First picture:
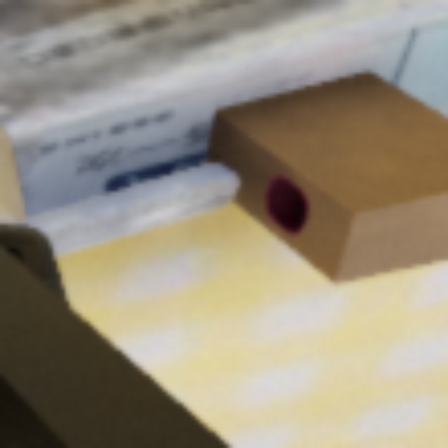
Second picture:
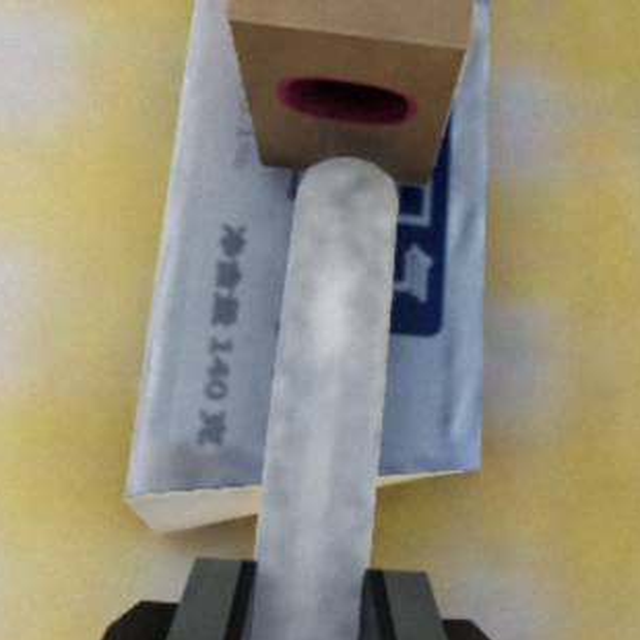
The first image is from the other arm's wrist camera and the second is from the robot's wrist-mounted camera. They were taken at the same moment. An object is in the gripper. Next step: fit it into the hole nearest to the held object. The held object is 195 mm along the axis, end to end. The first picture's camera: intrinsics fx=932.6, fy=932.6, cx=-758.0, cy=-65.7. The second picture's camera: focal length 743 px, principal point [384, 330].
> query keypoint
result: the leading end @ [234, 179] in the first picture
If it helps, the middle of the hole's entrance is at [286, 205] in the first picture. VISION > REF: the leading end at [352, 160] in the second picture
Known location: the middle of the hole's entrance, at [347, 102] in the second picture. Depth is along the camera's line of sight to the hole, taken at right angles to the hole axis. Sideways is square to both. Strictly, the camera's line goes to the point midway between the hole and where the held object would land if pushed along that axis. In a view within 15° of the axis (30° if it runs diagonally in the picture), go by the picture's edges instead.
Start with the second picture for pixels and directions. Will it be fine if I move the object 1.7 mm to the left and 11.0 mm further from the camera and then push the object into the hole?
Not yet. That move goes the wrong way. Swing the object's tail end 3° further from the camera, pivoting on its leading end. Shift the object 1.7 mm to the left and 11.0 mm nearer to the camera. Then guide it straight in.
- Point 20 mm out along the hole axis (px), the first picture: [199, 225]
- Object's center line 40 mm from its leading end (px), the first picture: [78, 223]
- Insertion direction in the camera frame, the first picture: [0.93, -0.31, -0.18]
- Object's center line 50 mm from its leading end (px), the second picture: [306, 521]
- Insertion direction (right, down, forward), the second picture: [0.10, -0.97, 0.22]
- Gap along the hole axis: 2.6 mm
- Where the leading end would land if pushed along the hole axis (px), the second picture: [354, 143]
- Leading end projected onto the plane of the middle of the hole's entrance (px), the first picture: [245, 177]
